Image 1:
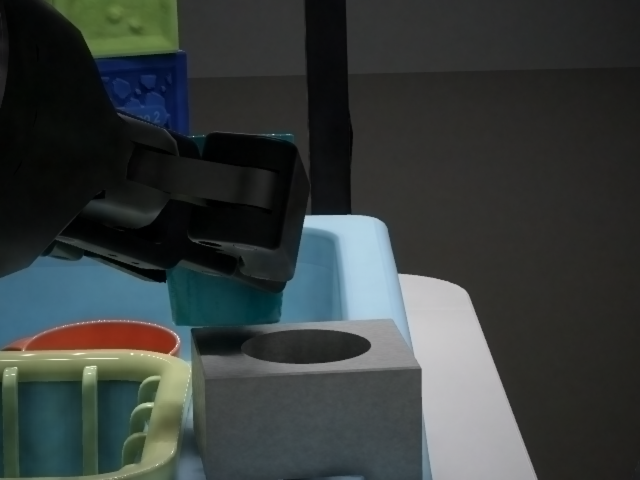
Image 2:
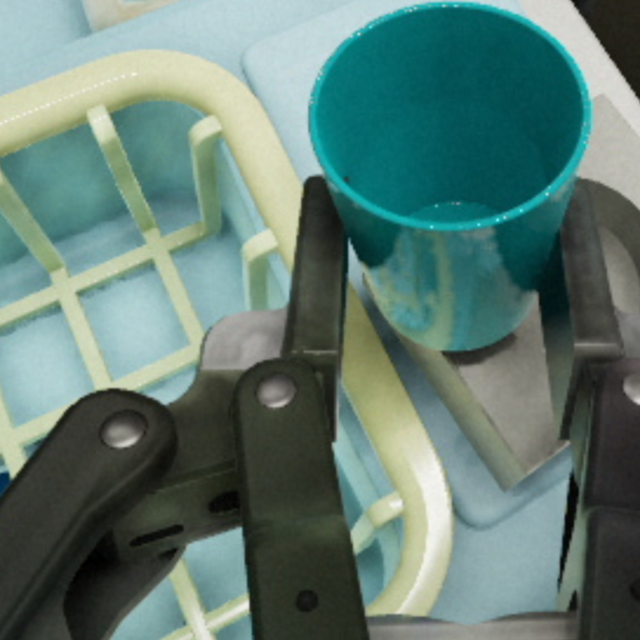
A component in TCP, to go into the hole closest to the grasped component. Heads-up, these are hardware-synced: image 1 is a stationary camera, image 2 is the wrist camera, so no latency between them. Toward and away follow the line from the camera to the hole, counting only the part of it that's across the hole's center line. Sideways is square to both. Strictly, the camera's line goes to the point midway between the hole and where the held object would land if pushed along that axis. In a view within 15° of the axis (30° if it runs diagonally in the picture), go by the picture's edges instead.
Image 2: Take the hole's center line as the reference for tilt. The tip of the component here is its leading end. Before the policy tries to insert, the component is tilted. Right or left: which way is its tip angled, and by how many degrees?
Right, 10 degrees
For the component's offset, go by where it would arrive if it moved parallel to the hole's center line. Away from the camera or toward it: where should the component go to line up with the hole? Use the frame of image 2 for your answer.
Away from it
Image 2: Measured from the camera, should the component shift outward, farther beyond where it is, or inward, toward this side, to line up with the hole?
Outward
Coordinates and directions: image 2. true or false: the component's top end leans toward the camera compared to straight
false
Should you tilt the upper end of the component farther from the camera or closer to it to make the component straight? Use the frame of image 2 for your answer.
closer
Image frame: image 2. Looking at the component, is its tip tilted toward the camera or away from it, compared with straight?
toward
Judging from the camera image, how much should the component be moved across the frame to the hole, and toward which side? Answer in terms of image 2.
19.0 mm toward the right
